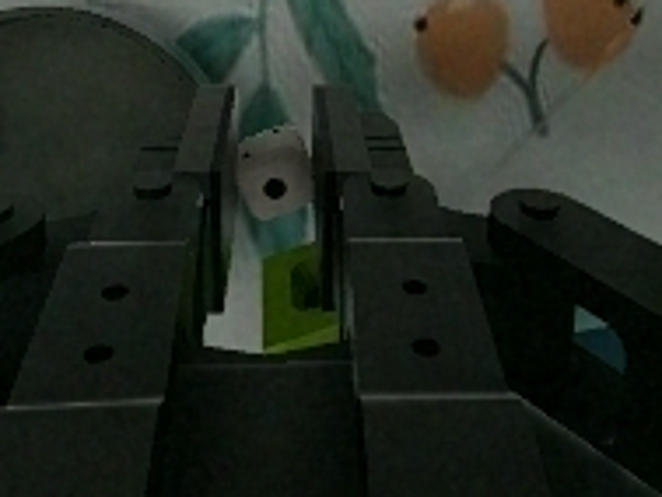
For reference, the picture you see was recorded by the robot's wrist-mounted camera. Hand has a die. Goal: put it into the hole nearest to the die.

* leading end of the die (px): (289, 199)
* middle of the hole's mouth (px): (325, 277)
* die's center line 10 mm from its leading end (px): (266, 153)
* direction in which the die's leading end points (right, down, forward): [0.37, 0.88, 0.31]
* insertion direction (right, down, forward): [0.33, 0.85, 0.41]
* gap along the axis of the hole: 20.8 mm
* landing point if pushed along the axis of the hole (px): (328, 285)

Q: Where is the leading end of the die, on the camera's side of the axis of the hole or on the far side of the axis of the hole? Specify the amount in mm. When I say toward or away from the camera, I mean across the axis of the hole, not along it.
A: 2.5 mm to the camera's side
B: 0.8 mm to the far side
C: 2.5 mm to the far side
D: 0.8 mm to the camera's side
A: A

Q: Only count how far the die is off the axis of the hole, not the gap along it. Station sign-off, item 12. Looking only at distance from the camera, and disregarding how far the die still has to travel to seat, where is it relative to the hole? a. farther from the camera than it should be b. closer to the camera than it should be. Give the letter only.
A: b

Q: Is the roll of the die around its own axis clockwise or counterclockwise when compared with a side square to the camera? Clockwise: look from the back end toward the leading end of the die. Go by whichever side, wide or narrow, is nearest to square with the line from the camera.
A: clockwise

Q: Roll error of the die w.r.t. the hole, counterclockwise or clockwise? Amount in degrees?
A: 0°

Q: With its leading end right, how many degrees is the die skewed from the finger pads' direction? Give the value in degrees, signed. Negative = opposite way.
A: 23

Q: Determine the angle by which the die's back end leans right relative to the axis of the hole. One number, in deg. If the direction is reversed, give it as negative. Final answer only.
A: -1
